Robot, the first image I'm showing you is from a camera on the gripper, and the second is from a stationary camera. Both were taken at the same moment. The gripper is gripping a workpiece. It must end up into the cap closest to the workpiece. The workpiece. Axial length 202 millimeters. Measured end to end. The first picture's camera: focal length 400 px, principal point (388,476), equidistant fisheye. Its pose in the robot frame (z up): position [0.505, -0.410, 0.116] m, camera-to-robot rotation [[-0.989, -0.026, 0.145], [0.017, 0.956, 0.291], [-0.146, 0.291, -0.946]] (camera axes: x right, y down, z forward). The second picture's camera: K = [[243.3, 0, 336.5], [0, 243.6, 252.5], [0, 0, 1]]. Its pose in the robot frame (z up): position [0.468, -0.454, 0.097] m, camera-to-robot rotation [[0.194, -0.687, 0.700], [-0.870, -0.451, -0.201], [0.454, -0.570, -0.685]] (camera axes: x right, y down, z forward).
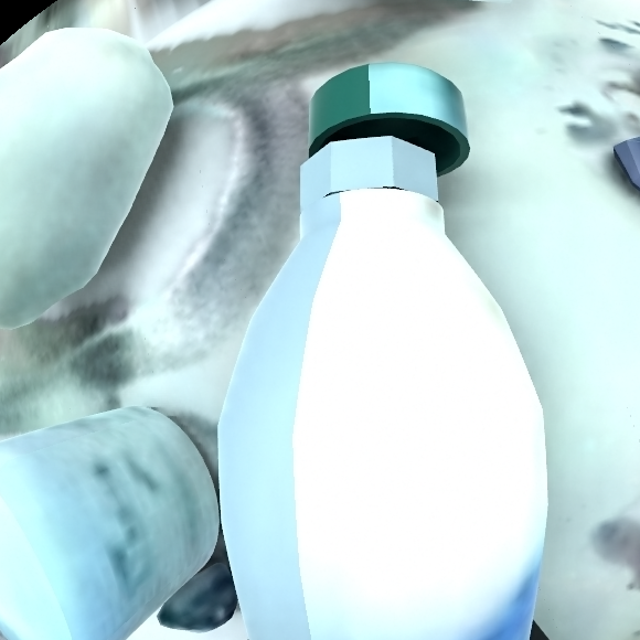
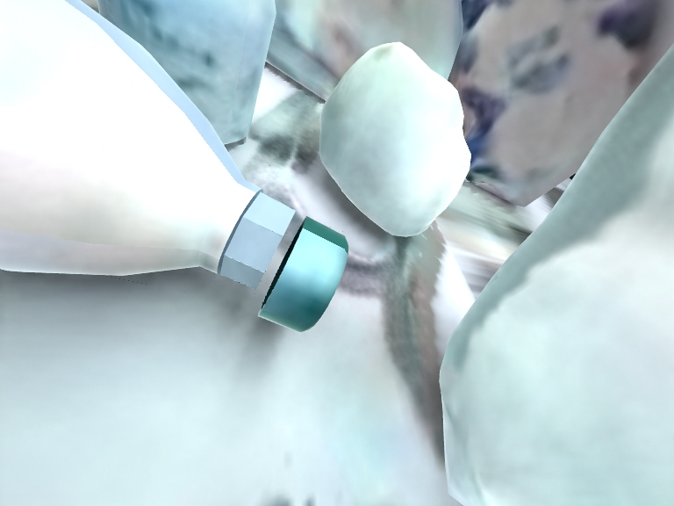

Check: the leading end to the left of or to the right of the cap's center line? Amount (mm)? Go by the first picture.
Left, 4.3 mm
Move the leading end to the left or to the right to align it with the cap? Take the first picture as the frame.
Right
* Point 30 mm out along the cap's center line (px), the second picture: (186,220)
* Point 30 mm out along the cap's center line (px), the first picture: (395,281)
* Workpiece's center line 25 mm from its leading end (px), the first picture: (373,275)
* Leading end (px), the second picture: (277,248)
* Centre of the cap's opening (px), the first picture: (389,154)
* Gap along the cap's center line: 3.8 mm
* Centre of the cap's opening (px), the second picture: (282,264)
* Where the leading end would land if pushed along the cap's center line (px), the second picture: (287,253)
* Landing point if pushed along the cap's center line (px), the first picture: (369,154)
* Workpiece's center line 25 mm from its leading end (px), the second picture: (199,211)
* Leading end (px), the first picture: (369,168)
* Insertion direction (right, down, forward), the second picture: [0.87, 0.44, 0.22]
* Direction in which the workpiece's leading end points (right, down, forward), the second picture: [0.87, 0.44, 0.22]
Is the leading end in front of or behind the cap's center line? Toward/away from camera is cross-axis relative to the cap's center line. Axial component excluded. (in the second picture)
Behind
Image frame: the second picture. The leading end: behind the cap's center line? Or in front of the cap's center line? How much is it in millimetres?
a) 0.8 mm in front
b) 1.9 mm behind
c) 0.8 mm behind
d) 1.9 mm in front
b
